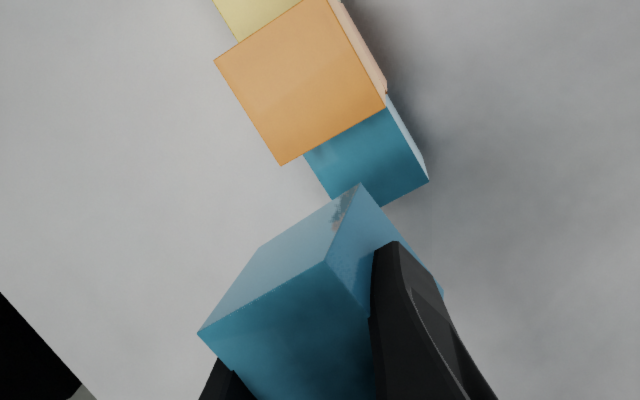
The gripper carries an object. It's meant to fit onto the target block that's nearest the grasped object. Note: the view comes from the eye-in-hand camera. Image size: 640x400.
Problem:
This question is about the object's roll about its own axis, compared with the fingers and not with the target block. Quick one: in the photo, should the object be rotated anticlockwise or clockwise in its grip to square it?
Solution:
It should be rotated clockwise in its grip.
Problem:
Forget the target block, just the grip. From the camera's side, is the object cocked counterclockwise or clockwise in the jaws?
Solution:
counterclockwise
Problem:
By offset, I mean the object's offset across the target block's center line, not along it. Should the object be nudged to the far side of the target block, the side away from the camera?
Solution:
No
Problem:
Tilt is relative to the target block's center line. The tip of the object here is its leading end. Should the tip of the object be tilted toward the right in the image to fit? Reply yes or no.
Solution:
no
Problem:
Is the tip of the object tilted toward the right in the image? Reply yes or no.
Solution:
yes
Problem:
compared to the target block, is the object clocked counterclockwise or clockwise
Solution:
counterclockwise
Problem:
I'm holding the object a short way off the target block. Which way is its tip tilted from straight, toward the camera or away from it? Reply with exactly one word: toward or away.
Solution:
toward
